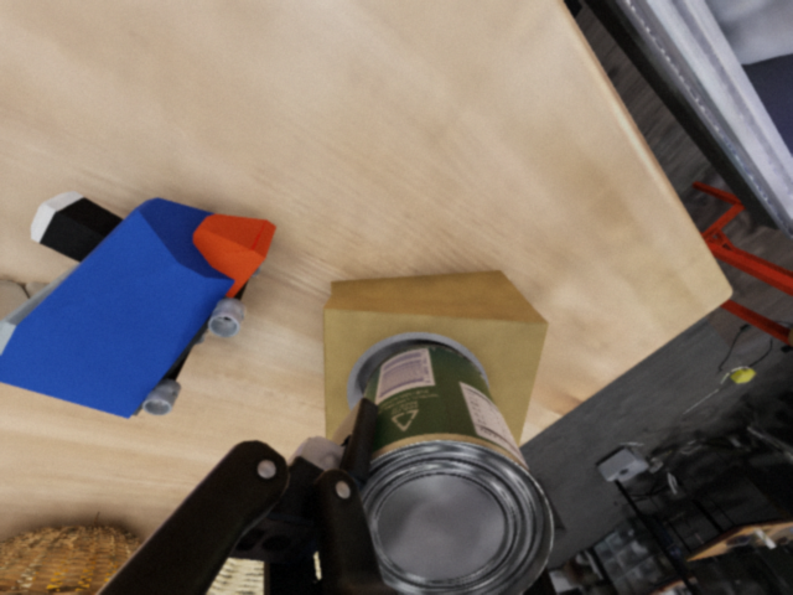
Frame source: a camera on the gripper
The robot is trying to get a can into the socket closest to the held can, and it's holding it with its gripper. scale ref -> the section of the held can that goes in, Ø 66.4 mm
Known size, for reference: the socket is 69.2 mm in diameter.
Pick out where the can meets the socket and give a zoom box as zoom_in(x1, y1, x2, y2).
zoom_in(230, 210, 600, 580)
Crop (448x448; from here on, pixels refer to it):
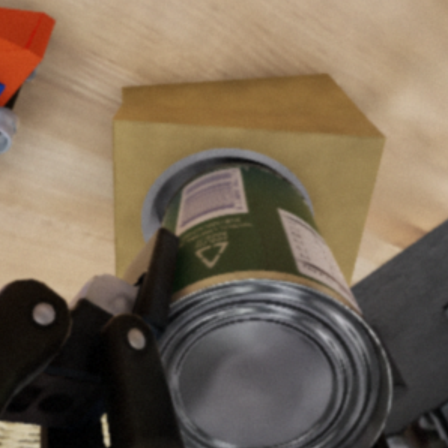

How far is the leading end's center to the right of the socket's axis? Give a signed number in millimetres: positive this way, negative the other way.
4.3

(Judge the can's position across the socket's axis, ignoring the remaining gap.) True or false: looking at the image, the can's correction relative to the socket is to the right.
False

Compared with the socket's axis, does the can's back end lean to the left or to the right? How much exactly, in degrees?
right, 1 degree

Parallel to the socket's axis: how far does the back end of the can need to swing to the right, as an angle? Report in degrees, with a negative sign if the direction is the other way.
-1

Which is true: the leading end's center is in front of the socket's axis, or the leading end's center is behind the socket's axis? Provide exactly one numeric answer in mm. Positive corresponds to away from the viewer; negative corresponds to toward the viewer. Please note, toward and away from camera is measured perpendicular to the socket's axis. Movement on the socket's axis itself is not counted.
1.1

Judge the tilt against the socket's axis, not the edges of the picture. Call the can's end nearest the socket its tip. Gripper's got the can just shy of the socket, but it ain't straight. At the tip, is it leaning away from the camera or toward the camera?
Away

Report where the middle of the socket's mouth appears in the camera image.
[226, 225]

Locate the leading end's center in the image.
[237, 233]

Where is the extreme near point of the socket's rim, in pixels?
[221, 156]

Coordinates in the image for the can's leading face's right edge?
[314, 229]

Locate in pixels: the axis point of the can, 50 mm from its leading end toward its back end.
[246, 319]

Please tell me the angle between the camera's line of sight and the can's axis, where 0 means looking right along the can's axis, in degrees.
31 degrees

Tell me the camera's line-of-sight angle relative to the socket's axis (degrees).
37 degrees

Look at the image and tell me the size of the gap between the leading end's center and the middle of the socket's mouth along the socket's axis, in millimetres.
4.6 mm

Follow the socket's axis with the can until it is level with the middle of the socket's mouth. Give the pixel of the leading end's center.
[236, 227]

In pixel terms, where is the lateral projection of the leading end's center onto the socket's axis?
[227, 232]
